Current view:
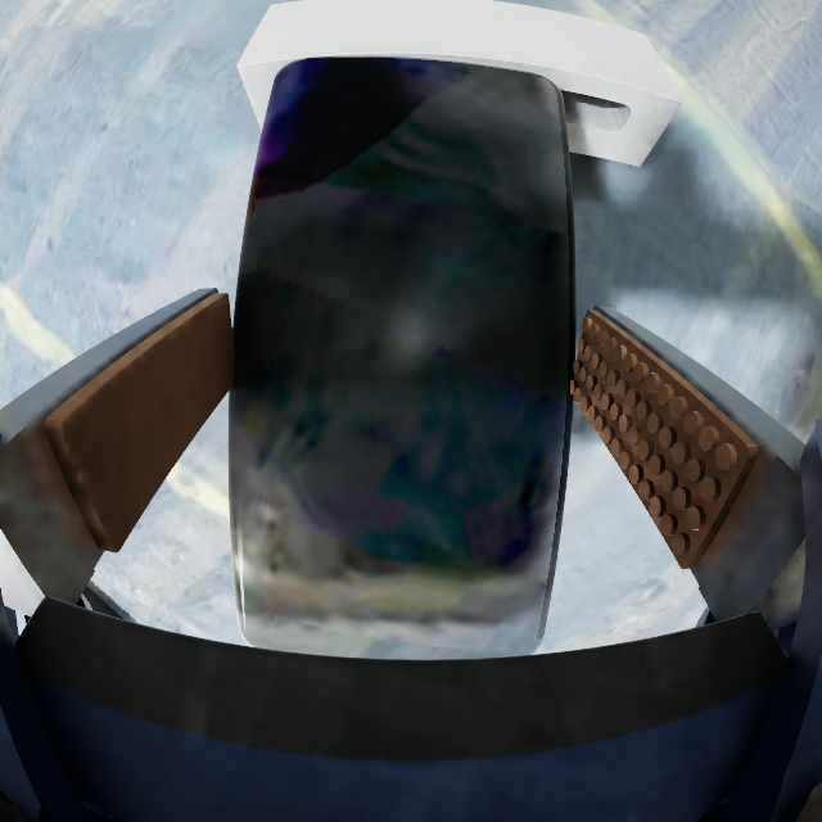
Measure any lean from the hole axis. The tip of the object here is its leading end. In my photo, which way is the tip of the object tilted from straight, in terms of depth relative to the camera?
Toward the camera
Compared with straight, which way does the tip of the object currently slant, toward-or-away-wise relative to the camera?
Toward the camera
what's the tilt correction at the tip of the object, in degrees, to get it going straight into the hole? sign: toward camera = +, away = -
-12°
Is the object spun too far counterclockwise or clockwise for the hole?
Clockwise
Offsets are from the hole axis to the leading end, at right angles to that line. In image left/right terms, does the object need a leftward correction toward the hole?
No
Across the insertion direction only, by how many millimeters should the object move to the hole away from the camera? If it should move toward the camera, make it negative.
+18.1 mm
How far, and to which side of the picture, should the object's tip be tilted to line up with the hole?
3° to the left
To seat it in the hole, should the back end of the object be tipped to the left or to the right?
right
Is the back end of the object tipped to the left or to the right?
left
